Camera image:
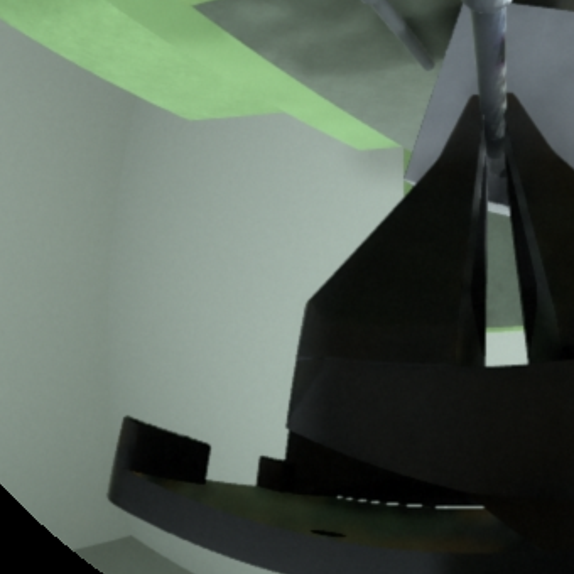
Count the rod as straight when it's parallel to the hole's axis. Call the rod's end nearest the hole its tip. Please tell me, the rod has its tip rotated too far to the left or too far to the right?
Too far to the left.
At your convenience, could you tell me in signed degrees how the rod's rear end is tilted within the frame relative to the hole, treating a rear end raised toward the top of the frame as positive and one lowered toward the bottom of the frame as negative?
+7°
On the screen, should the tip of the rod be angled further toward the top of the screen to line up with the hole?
Yes
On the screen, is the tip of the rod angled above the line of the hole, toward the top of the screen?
No
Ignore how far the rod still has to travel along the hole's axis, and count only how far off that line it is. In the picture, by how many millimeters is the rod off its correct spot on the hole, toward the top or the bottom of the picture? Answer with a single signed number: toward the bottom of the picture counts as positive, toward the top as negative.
-2.4 mm
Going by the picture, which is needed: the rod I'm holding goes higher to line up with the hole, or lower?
lower
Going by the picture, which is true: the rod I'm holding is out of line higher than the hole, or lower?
higher
